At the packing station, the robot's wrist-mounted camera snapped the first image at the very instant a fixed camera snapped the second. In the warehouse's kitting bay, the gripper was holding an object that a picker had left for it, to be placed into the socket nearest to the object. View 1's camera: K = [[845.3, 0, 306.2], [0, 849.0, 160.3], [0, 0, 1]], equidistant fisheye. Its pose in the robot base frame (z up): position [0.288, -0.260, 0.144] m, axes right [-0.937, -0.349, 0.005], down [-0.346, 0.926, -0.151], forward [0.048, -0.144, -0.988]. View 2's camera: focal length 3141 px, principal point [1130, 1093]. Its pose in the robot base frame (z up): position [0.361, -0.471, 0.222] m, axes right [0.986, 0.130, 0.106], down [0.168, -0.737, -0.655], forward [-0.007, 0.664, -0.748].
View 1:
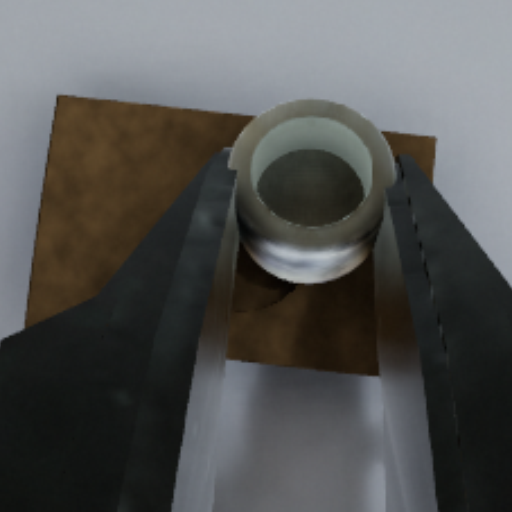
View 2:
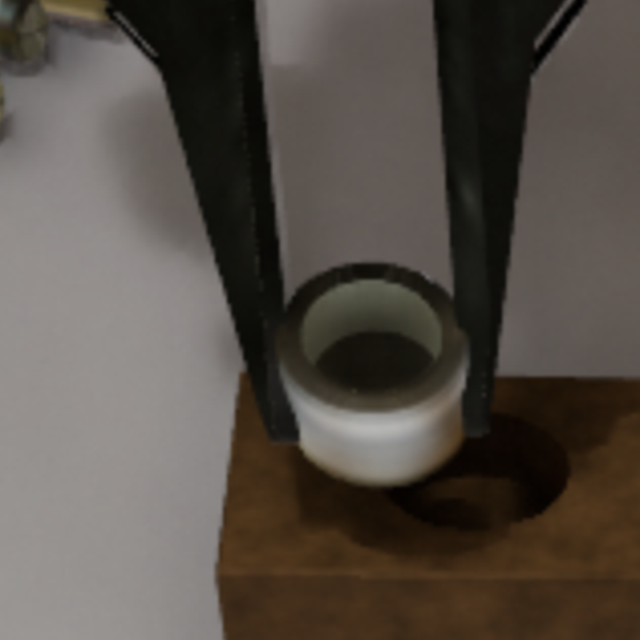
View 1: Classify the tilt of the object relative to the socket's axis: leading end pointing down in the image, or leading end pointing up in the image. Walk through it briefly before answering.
Leading end at [308, 219]
10 mm back along its center line: [311, 177]
If it were straight, that would be at [309, 210]
The difference has a component of 33.1 px up in the image
At about 11.19 px/mm, that's 33.1 / 11.19 = 3.0 mm
Its tail end leans asin(3.0 / 10) = 17° that way, so its leading end points down in the image
Answer: down
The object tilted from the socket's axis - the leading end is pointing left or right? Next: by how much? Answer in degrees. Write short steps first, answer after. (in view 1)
Leading end at [308, 219]
10 mm back along its center line: [311, 177]
If it were straight, that would be at [309, 210]
The difference has a component of 2.3 px right
At about 11.22 px/mm, that's 2.3 / 11.22 = 0.2 mm
Its tail end leans asin(0.2 / 10) = 1° that way, so its leading end points left
Answer: left, 1 degree
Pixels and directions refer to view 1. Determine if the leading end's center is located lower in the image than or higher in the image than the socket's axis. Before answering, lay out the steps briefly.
Leading end at [308, 219], socket at [240, 237]
Gap along the axis ≈ 6.2 mm
Pushed straight in, it lands at [308, 224]
Its miss has a component of 13.2 px up in the image
Scale that way ≈ 9.29 px/mm
Offset = 13.2 / 9.29 = 1.4 mm
Answer: higher
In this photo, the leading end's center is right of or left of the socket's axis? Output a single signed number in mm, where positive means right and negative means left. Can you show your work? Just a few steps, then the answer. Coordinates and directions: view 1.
Leading end at [308, 219], socket at [240, 237]
Gap along the axis ≈ 6.2 mm
Pushed straight in, it lands at [308, 224]
Its miss has a component of 67.2 px right
Scale that way ≈ 9.28 px/mm
Offset = 67.2 / 9.28 = 7.2 mm
Answer: 7.2
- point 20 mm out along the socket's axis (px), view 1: [223, 222]
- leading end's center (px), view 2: [381, 423]
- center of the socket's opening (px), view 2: [473, 469]
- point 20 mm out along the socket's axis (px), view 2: [461, 266]
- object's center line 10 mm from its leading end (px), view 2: [373, 348]
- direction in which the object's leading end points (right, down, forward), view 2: [-0.15, 0.40, 0.90]
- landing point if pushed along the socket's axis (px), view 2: [387, 484]
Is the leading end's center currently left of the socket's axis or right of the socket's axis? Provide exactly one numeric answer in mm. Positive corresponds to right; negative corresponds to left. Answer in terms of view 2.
-7.2
